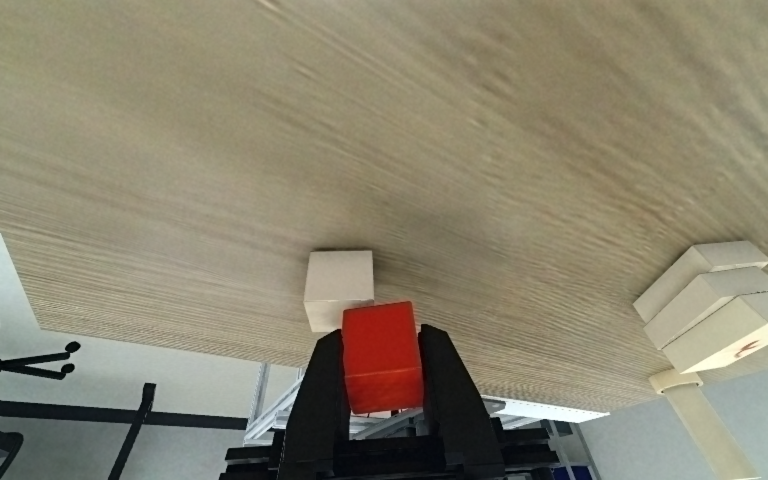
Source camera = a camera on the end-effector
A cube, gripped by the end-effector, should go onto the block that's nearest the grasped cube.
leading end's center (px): (381, 325)
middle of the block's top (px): (341, 317)
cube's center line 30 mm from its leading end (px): (384, 392)
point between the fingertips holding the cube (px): (382, 342)
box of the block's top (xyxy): [302, 299, 374, 332]
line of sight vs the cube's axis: 52°
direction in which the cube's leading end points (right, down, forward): [-0.04, -0.60, 0.80]
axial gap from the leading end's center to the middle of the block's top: 5.3 mm
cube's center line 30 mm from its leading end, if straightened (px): (385, 398)
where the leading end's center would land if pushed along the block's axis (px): (381, 315)
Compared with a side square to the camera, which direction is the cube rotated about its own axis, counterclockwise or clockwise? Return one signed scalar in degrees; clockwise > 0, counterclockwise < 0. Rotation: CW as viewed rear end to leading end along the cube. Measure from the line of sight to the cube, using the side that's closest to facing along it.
-7
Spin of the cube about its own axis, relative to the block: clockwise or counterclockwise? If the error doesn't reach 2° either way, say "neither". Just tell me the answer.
counterclockwise
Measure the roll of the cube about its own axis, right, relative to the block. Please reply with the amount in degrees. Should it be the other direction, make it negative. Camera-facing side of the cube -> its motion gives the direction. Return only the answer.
-10
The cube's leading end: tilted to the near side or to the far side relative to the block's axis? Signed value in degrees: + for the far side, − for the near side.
11
